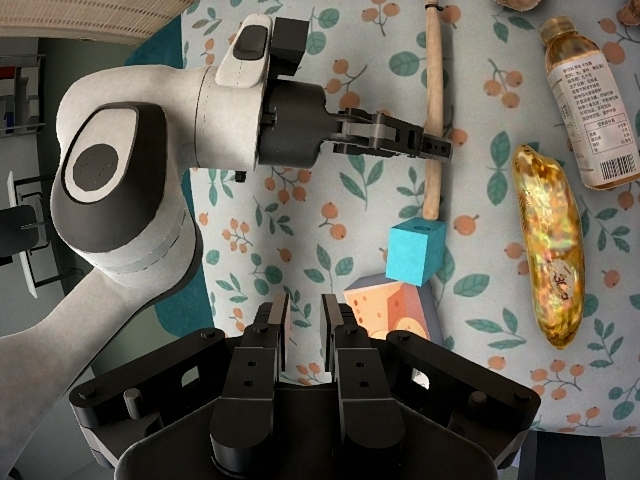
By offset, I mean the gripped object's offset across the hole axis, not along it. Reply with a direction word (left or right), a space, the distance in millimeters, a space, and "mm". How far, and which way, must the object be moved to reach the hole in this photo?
left 7.2 mm
